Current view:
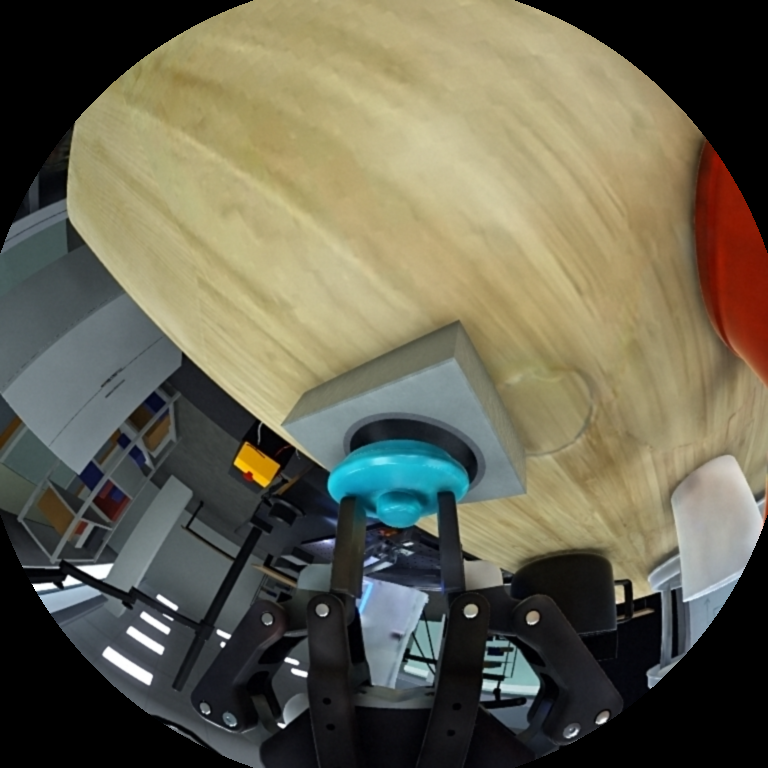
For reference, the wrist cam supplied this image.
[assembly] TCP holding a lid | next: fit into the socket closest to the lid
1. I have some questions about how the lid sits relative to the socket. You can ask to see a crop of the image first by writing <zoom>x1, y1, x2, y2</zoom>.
<zoom>290, 350, 560, 620</zoom>
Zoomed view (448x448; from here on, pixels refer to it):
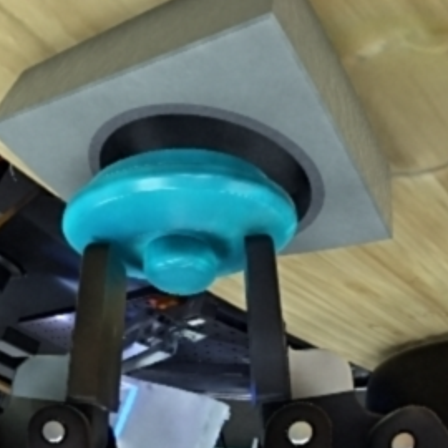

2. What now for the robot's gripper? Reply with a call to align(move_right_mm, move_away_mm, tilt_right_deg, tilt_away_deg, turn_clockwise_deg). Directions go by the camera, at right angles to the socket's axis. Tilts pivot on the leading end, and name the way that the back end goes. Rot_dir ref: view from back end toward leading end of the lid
align(4.7, 1.7, -16, 0, 0)
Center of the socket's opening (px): [201, 189]
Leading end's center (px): [178, 202]
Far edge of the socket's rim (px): [185, 237]
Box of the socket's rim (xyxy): [99, 114, 311, 243]
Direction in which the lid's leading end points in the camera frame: [0.02, -0.66, 0.75]
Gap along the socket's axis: 6.8 mm
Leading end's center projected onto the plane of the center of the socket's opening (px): [185, 181]
